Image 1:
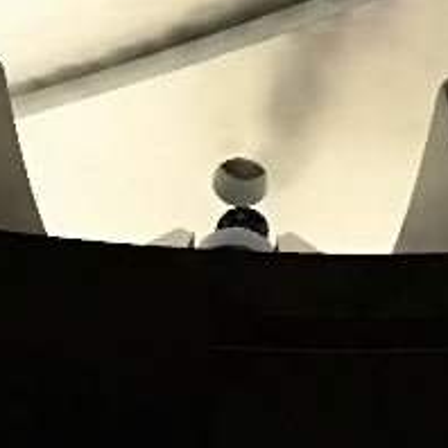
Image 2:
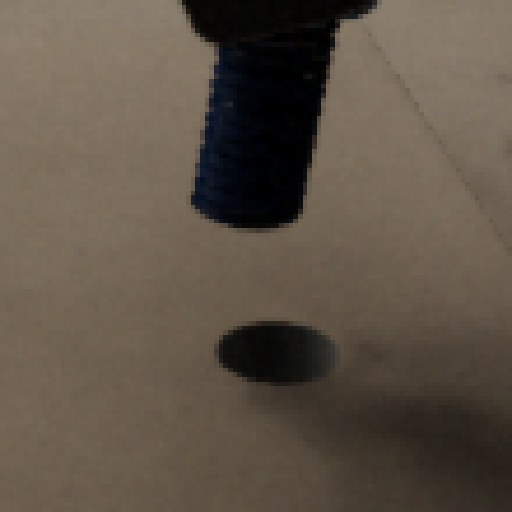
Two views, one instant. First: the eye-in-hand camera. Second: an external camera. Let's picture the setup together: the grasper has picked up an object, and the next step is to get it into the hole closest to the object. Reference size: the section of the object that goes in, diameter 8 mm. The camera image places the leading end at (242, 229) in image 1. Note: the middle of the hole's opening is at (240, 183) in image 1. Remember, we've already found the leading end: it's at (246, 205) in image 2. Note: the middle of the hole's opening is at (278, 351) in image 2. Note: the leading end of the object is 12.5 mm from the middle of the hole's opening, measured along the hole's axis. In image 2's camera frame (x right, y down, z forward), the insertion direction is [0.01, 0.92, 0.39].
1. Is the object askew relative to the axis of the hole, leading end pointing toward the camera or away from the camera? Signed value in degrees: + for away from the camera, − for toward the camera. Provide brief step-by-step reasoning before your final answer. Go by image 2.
If it were straight, the object would be seen about 65° from end-on
It's seen about 63° from end-on
Its tail end leans 65 - 63 = 2° toward the camera, so its leading end points away from the camera
Final answer: 2
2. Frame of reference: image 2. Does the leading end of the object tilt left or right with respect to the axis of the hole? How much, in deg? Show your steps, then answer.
Leading end at (246, 205)
10 mm back along its center line: (269, 81)
If it were straight, that would be at (248, 77)
The difference has a component of 20.4 px right
At about 14.21 px/mm, that's 20.4 / 14.21 = 1.4 mm
Its tail end leans asin(1.4 / 10) = 8° that way, so its leading end points left
Final answer: Left, 8°
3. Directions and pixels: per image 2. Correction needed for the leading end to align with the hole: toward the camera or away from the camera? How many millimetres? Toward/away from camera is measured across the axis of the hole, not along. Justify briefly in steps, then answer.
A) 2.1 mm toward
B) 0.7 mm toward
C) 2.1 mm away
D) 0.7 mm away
Image 2: leading end at (246, 205), hole at (278, 351)
Image 1: leading end at (242, 229), hole at (240, 183)
Let g be the gap along the axis, d the offset away from image 2's camera, and s the offset to the right in image 2
s ≈ -2.7 mm
In image 2 it looks 10.5 mm out along the axis: 0.87 g + 0.5 d + 0.01 s = 10.5
In image 1 it looks 1.6 mm across the axis (right is positive): -0.93 d - 0.36 s = 1.6
Solving: g = 12.5 mm, d = -0.7 mm
Final answer: D
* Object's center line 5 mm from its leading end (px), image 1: (240, 239)
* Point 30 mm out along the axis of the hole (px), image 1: (224, 268)
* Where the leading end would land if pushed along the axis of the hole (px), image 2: (243, 354)
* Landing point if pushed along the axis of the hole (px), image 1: (248, 196)
